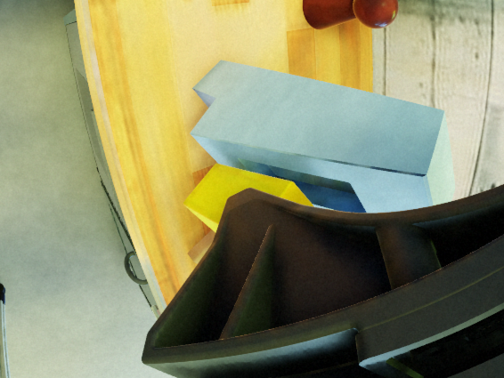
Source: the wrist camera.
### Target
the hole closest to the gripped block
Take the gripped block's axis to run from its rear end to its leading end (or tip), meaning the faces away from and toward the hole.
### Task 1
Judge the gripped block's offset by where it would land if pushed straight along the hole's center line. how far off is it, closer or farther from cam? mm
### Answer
farther, 4.2 mm
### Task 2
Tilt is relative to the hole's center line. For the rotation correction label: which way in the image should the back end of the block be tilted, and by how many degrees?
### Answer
Right, 5°
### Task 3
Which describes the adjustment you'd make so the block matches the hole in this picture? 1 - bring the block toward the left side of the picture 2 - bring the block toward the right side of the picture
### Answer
2
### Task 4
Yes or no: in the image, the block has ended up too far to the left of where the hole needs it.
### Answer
Yes
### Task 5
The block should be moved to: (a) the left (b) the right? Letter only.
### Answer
b
